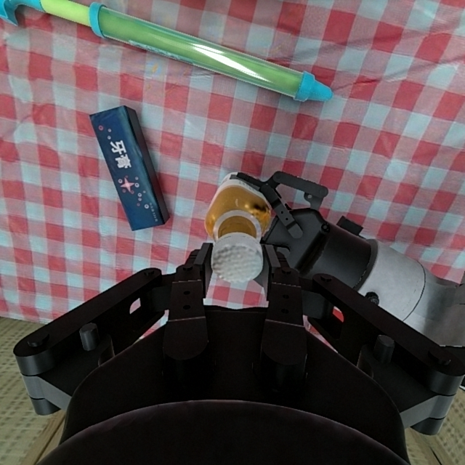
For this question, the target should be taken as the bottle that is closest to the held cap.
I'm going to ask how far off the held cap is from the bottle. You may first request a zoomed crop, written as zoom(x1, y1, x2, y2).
zoom(190, 190, 290, 290)
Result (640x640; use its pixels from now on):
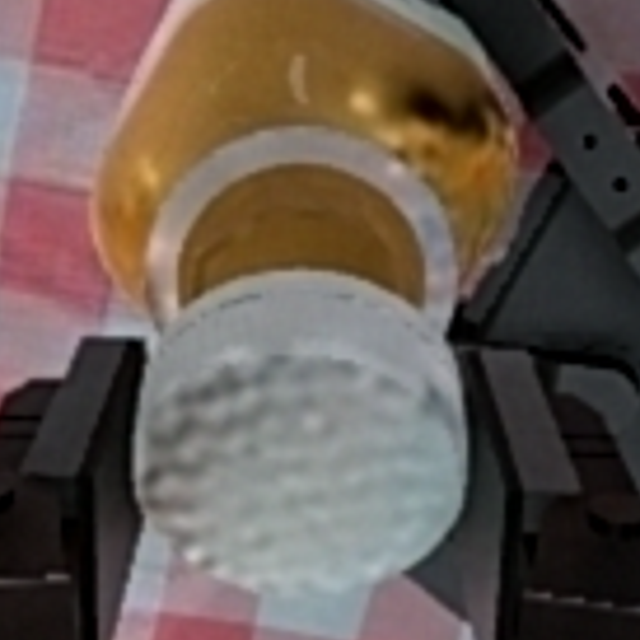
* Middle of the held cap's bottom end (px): (301, 402)

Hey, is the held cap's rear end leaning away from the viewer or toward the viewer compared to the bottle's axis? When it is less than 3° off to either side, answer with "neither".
Away

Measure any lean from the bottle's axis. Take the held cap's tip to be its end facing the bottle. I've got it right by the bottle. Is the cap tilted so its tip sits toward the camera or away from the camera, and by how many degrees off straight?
Tip toward the camera, 12°
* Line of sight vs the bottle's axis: 23°
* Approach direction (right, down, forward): [0.02, -0.37, 0.93]
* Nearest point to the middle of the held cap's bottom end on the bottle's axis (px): (299, 400)

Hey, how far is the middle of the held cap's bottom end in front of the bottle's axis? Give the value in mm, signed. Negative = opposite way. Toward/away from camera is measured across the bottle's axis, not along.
-0.3
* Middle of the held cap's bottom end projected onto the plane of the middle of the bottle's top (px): (302, 315)
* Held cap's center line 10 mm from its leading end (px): (299, 461)
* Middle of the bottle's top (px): (300, 313)
